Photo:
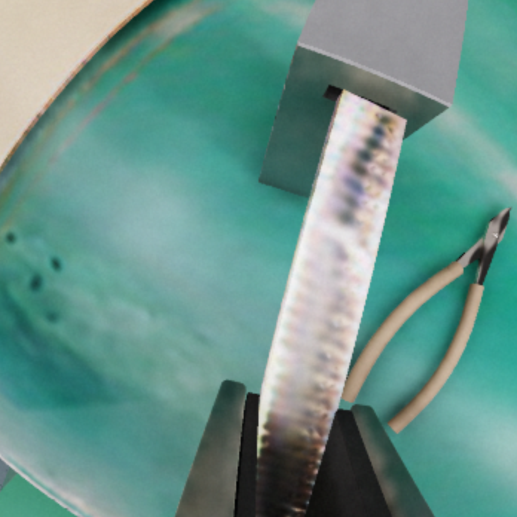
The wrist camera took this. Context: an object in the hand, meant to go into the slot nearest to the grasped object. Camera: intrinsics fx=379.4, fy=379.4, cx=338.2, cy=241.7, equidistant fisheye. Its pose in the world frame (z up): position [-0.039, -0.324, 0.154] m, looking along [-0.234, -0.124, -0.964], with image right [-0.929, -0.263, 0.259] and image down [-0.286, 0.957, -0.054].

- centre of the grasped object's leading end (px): (372, 105)
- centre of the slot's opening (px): (359, 103)
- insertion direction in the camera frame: [0.26, -0.96, 0.12]
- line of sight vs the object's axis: 66°
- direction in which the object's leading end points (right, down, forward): [0.25, -0.97, 0.05]
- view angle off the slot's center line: 62°
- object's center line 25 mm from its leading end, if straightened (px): (334, 242)
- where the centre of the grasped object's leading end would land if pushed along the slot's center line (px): (374, 98)
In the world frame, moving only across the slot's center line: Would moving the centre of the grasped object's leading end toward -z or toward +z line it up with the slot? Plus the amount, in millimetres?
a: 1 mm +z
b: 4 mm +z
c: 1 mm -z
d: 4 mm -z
d
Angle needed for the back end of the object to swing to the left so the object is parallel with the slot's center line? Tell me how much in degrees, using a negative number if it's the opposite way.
1
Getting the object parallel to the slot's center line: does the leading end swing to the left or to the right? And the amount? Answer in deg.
1° right
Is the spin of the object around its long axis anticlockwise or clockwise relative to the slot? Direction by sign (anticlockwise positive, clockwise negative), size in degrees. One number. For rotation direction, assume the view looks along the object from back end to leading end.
0
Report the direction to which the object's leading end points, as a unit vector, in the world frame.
[0.03, -1.00, 0.07]
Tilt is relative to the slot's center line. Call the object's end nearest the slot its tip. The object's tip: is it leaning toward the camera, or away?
toward
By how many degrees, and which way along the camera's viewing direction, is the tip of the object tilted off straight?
4° toward the camera
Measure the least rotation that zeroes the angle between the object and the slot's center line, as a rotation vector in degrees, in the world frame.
[4, 0, -2]
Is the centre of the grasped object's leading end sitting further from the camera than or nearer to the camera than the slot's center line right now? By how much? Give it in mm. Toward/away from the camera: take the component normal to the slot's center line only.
3 mm nearer
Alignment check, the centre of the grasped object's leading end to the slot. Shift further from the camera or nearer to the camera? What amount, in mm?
3 mm further
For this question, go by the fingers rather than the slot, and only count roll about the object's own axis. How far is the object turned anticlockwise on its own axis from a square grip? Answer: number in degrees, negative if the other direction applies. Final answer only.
-2
